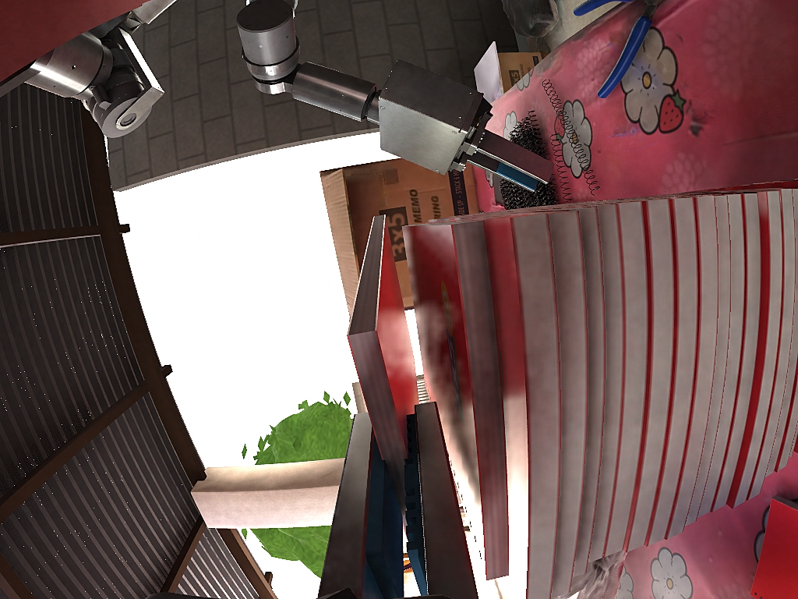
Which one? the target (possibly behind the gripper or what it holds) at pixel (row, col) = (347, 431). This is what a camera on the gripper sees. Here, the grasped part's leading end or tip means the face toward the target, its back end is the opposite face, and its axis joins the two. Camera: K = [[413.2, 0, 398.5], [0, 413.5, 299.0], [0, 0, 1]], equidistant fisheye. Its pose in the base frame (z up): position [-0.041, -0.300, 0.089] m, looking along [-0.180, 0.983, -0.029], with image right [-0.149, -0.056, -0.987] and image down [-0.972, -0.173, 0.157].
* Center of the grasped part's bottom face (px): [405, 352]
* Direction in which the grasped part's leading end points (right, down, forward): [0.98, -0.18, -0.05]
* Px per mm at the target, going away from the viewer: 0.3
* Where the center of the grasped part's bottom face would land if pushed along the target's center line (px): [428, 348]
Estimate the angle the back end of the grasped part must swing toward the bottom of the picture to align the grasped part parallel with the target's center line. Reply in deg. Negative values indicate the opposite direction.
-1
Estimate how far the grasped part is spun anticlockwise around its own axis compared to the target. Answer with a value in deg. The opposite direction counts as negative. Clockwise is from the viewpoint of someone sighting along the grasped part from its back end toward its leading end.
-11
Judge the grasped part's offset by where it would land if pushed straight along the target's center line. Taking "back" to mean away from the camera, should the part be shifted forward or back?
forward
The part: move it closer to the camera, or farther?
Closer
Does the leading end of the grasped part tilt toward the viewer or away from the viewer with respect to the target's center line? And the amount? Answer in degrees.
Toward, 5 deg
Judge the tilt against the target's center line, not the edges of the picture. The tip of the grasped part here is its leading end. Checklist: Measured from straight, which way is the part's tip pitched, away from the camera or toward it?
The tip is pitched 5° toward the camera.
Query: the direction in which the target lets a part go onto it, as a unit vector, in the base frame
[0.00, 0.00, -1.00]
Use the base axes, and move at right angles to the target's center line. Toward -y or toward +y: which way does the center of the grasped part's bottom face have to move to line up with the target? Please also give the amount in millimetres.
-y, 13.3 mm
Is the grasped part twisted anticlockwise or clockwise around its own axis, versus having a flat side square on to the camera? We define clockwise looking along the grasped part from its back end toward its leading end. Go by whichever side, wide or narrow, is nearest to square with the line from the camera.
Clockwise
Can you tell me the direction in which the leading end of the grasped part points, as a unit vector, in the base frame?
[0.04, -0.07, -1.00]
